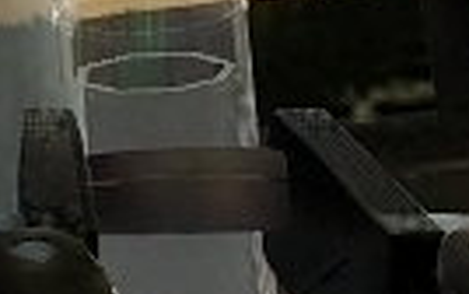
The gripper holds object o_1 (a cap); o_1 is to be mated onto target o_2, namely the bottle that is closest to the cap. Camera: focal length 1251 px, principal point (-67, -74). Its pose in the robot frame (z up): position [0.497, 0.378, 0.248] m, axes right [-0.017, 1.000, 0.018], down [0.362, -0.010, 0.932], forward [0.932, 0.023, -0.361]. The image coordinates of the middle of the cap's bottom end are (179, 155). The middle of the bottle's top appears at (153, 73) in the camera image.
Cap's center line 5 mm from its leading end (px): (182, 195)
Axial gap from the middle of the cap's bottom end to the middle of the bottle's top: 10.0 mm
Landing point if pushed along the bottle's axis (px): (172, 80)
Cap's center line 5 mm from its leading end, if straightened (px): (182, 195)

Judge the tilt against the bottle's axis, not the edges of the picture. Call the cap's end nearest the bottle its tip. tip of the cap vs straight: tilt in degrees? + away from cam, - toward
-6°

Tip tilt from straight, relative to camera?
6° toward the camera.

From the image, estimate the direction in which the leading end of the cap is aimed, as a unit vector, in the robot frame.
[-0.11, 0.00, -0.99]

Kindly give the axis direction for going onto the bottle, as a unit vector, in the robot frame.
[0.00, 0.00, -1.00]

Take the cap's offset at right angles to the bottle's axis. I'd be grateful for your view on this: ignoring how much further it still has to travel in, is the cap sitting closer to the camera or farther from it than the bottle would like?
farther

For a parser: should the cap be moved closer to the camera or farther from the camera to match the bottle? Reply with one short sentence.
It should be moved closer to the camera.

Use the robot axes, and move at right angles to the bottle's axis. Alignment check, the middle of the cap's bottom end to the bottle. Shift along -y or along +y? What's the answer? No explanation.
-y
